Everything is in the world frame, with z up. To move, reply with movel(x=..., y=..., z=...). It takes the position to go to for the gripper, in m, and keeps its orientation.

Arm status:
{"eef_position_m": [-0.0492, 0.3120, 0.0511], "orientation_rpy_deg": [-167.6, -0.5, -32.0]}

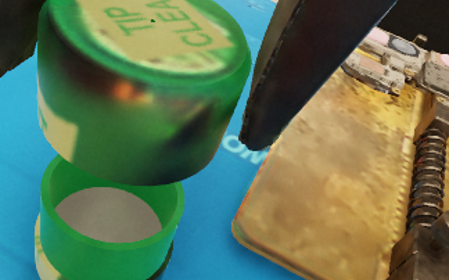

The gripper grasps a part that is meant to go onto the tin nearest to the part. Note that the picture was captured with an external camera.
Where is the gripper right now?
[-0.0492, 0.3120, 0.0511]
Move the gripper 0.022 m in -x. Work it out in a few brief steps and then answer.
Now at [-0.0492, 0.3120, 0.0511]
Move by [-0.0220, 0.0000, 0.0000]
x: -0.0492 - 0.0220 = -0.0712
y: 0.3120 + 0.0000 = 0.3120
z: 0.0511 + 0.0000 = 0.0511
Final answer: movel(x=-0.0712, y=0.3120, z=0.0511)
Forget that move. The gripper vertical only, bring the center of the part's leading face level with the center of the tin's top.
movel(x=-0.0492, y=0.3120, z=0.0358)
